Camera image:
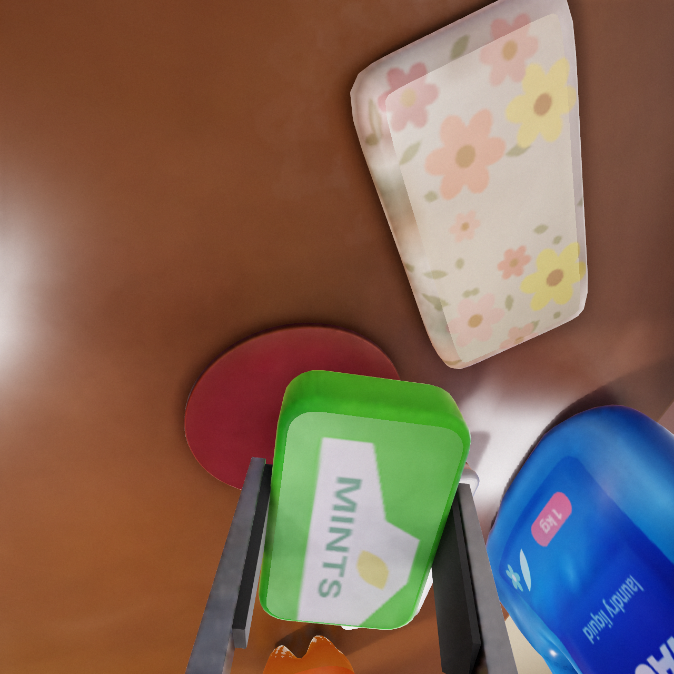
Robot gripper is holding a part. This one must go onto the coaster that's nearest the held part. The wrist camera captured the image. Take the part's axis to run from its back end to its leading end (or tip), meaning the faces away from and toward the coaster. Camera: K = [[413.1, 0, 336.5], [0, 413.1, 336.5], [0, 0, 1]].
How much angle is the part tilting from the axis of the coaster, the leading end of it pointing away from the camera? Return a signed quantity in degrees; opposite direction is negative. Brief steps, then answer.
If it were straight, the part would be seen about 53° from end-on
It's seen about 42° from end-on
Its back end leans 53 - 42 = 11° toward the camera, so its leading end points away from the camera
Final answer: 11
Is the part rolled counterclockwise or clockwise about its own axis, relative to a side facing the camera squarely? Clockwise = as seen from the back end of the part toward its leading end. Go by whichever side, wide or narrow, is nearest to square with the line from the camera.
clockwise
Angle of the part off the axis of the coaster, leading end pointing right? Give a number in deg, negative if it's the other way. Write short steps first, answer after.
Leading end at (352, 485)
20 mm back along its center line: (355, 533)
If it were straight, that would be at (370, 540)
The difference has a component of 12.6 px left
At about 3.41 px/mm, that's 12.6 / 3.41 = 3.7 mm
Its back end leans asin(3.7 / 20) = 11° that way, so its leading end points right
Final answer: 11
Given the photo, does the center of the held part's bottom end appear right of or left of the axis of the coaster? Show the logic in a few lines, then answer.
Leading end at (352, 485), coaster at (300, 422)
Gap along the axis ≈ 41.2 mm
Pushed straight on, it lands at (328, 405)
Its miss has a component of 31.3 px right
Scale that way ≈ 2.39 px/mm
Offset = 31.3 / 2.39 = 13.1 mm
Final answer: right
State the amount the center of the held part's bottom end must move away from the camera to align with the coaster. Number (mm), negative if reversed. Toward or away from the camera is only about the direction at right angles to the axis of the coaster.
4.8
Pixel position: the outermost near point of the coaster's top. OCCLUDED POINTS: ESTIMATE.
(273, 330)
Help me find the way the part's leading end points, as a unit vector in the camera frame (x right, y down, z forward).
[0.00, -0.38, 0.93]
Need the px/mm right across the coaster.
2.4
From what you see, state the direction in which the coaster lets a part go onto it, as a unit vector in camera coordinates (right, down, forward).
[-0.22, -0.52, 0.83]
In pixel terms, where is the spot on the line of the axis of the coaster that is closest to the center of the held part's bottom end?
(317, 505)
